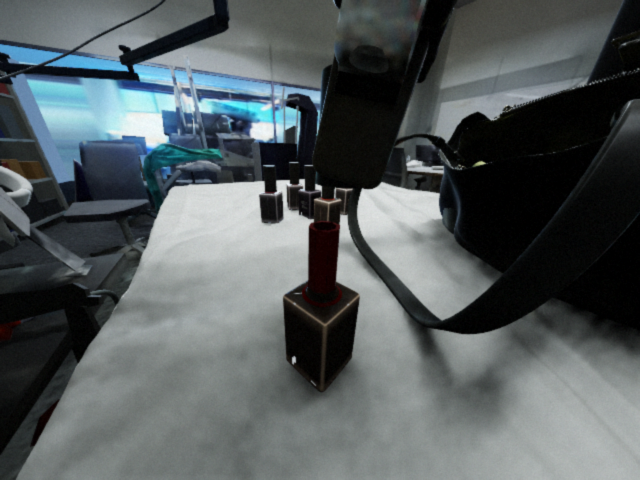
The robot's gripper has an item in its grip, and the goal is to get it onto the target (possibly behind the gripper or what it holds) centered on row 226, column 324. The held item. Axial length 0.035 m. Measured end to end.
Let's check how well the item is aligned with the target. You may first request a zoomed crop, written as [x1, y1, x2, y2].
[270, 150, 370, 250]
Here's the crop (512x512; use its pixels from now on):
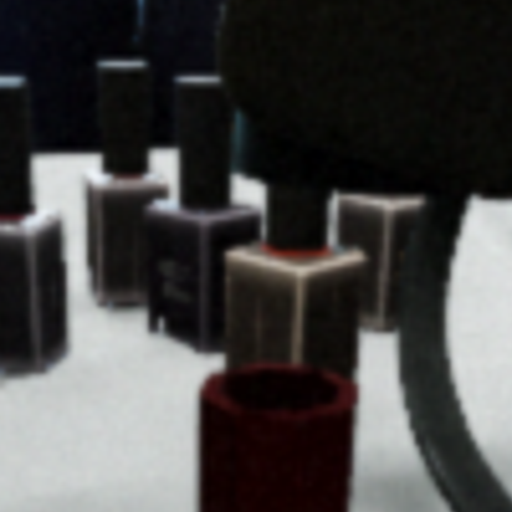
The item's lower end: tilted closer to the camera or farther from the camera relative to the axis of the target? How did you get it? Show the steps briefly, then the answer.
If it were straight, the item would be seen about 81° from end-on
It's seen about 84° from end-on
Its back end leans 84 - 81 = 3° farther from the camera, so its lower end points closer to the camera
=> Closer
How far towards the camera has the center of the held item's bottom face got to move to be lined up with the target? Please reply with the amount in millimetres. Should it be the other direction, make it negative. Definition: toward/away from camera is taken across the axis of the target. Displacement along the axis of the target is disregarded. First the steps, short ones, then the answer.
Lower end at (345, 180), target at (279, 389)
Gap along the axis ≈ 15.3 mm
Pushed straight on, it lands at (333, 375)
Its miss has a component of 16.7 px farther from the camera
Scale that way ≈ 4.32 px/mm
Offset = 16.7 / 4.32 = 3.9 mm
=> +3.9
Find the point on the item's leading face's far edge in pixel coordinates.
(343, 169)
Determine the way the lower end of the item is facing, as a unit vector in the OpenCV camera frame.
[-0.07, 0.93, 0.36]
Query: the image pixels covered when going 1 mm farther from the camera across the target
4.5
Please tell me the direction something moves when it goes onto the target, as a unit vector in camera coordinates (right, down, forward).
[-0.03, 0.91, 0.41]
